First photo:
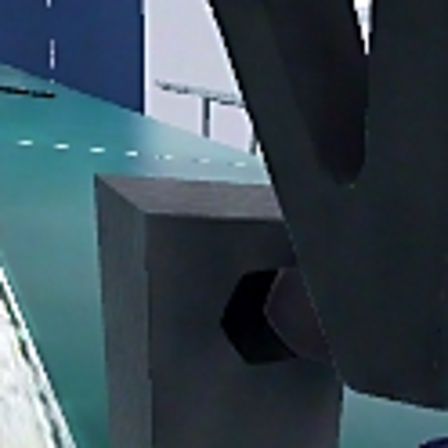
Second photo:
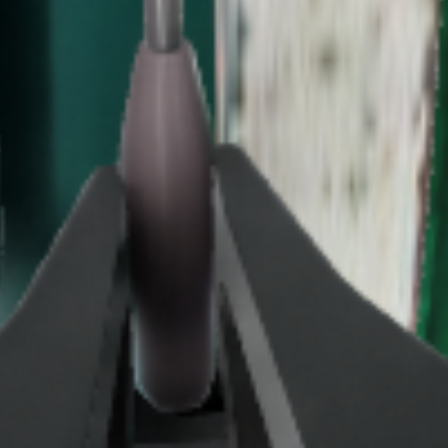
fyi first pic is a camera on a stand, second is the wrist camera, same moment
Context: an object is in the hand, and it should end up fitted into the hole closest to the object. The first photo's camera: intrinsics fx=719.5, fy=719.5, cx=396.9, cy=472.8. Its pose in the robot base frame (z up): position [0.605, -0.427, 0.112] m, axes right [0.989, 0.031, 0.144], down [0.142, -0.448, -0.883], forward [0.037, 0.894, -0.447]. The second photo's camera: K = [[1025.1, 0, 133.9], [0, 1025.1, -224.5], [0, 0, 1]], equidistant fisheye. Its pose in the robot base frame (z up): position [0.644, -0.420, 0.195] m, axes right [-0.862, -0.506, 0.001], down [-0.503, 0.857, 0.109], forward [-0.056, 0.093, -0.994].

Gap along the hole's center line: 1.3 mm
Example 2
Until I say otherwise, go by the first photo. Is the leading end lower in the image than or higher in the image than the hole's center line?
Higher
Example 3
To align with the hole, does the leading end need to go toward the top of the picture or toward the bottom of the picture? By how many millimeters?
1.3 mm down
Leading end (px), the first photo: (298, 305)
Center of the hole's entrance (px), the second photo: (196, 388)
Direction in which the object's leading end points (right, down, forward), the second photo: [0.04, 0.96, 0.28]
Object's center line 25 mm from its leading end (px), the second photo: (171, 253)
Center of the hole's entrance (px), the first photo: (270, 317)
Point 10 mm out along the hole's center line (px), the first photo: (307, 346)
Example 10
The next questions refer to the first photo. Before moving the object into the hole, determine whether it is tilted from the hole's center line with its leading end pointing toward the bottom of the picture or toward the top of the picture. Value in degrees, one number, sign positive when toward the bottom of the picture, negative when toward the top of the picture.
10
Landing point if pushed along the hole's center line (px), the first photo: (293, 301)
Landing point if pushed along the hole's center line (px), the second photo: (176, 398)
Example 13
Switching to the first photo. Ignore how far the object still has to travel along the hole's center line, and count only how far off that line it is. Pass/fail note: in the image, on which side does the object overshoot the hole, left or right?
Right
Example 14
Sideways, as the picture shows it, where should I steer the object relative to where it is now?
Further left
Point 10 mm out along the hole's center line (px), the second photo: (195, 329)
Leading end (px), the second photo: (176, 390)
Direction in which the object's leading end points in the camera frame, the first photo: [-0.53, -0.29, 0.80]
